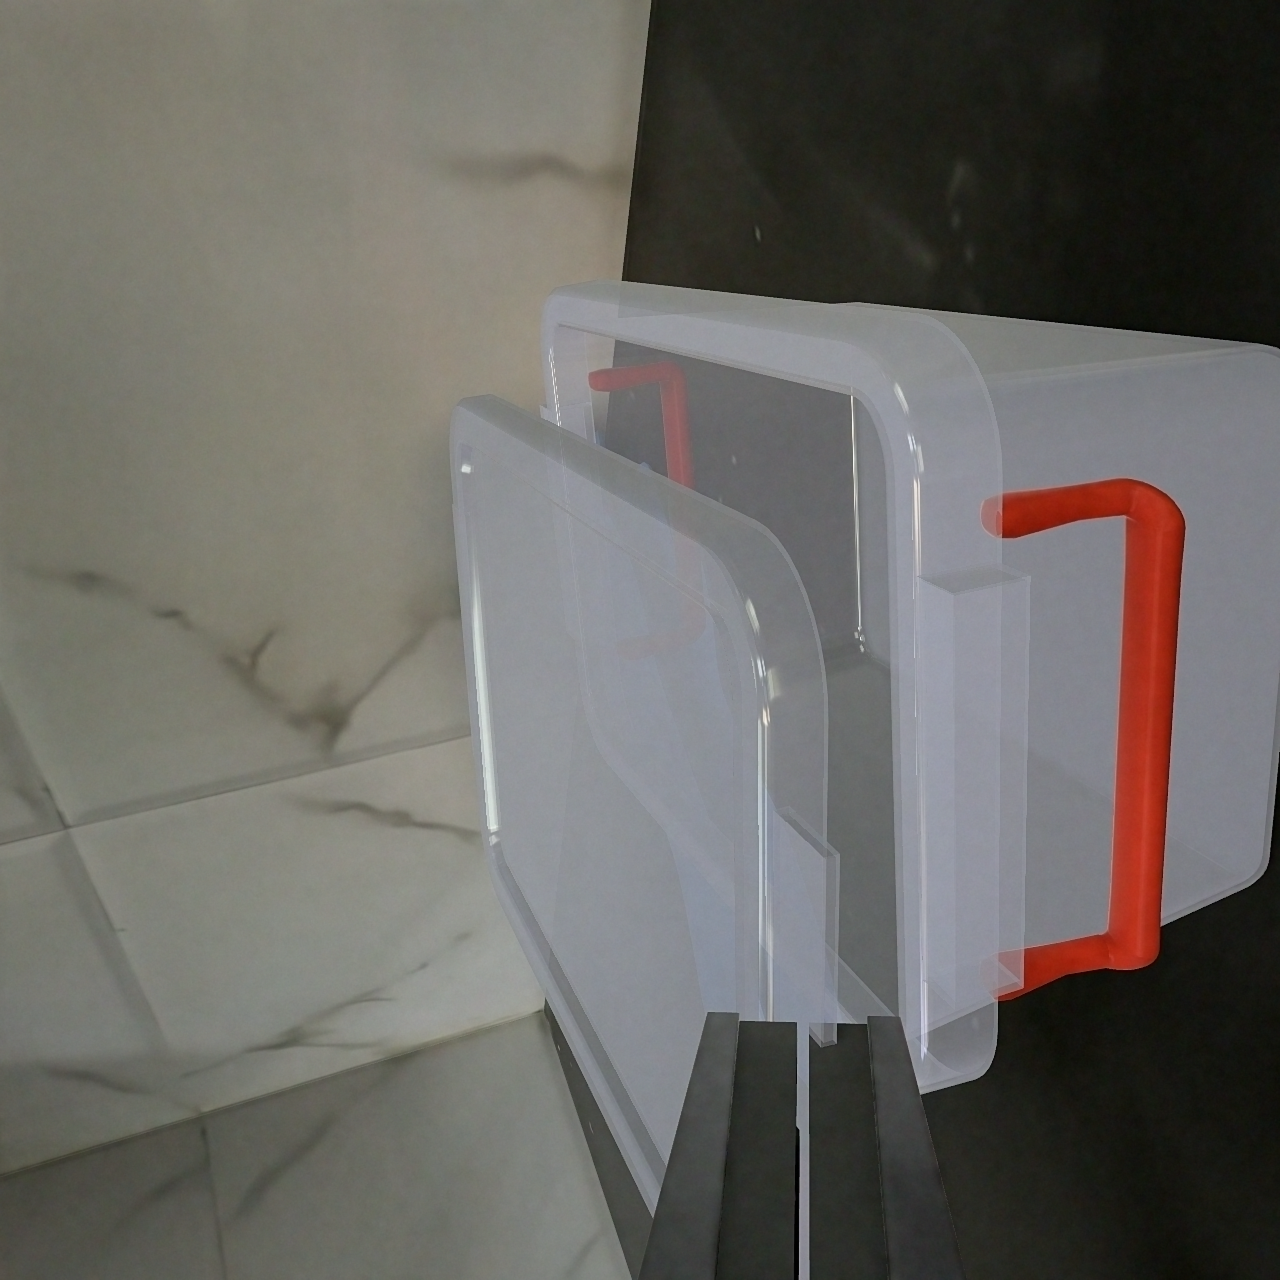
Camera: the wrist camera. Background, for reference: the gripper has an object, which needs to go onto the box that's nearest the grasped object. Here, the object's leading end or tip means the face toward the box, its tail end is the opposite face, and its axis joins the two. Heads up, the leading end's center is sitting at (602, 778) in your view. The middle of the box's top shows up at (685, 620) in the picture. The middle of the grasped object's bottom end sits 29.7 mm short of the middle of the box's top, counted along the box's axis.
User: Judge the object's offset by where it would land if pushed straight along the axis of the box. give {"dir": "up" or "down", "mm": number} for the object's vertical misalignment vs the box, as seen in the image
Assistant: {"dir": "down", "mm": 29.9}

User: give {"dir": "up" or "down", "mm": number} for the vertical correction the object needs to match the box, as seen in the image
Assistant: {"dir": "up", "mm": 29.9}

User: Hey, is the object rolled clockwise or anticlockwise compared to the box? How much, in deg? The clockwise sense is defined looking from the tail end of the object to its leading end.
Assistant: Anticlockwise, 1°

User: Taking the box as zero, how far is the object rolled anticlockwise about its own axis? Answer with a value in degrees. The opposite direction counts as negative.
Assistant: 1

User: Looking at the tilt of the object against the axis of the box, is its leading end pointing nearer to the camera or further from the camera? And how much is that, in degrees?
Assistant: Further, 1°

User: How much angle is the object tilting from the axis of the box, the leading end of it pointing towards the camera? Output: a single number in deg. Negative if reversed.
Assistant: -1

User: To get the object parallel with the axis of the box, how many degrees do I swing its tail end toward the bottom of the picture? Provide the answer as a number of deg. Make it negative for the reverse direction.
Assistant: 4

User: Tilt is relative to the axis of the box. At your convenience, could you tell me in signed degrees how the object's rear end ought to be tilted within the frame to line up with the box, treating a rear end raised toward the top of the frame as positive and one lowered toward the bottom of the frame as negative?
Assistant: -4°

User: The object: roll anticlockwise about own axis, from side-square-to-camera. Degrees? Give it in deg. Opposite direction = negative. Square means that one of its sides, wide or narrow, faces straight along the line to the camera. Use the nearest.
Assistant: -26

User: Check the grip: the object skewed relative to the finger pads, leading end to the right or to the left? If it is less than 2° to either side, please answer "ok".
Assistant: Right

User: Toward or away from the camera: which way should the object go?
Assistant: Away from the camera
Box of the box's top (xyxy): [523, 284, 955, 1179]
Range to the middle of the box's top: 28.4 cm
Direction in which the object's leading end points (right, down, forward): [0.94, -0.14, 0.30]
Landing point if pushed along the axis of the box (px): (730, 746)
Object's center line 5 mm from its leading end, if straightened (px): (580, 784)
